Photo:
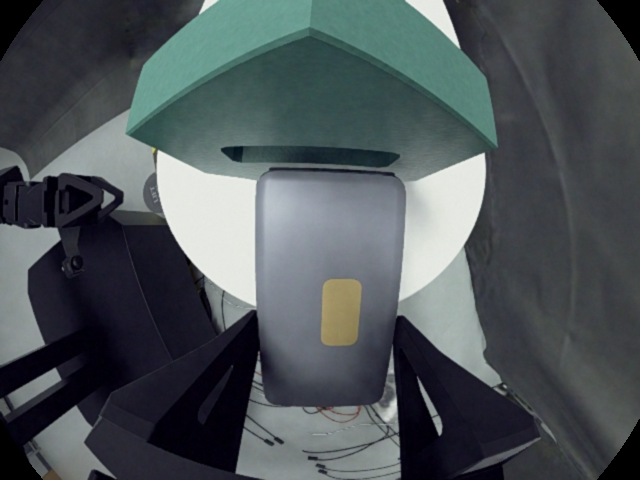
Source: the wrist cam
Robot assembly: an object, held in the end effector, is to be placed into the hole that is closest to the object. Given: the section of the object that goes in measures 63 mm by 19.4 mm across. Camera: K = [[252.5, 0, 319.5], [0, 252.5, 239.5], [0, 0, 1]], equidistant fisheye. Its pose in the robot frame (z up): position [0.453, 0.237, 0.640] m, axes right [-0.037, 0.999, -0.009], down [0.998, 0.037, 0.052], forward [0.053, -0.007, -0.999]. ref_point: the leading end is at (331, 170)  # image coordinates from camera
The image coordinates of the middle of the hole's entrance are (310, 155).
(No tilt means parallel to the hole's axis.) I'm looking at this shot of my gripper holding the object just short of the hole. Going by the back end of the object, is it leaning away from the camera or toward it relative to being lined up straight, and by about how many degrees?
Away from the camera, 4°

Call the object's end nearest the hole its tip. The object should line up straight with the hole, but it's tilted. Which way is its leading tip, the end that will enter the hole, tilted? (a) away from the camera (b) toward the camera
b

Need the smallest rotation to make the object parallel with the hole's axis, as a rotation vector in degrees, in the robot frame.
[0, -4, 0]

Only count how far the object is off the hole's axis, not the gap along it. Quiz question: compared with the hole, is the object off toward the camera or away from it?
Away from it

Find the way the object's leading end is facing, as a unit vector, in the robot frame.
[-1.00, -0.01, 0.07]

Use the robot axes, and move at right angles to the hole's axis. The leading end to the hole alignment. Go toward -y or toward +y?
-y

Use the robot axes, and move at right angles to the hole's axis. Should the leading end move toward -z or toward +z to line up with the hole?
+z

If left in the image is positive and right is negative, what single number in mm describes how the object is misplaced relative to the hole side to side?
-9 mm

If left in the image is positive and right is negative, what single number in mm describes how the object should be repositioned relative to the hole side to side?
+9 mm
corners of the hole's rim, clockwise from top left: (216, 147), (404, 153), (385, 168), (235, 162)
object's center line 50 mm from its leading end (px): (328, 284)
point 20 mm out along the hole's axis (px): (307, 206)
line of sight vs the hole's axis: 74°
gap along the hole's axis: 4 mm
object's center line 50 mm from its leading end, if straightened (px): (327, 286)
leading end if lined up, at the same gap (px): (309, 164)
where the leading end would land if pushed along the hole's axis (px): (332, 162)
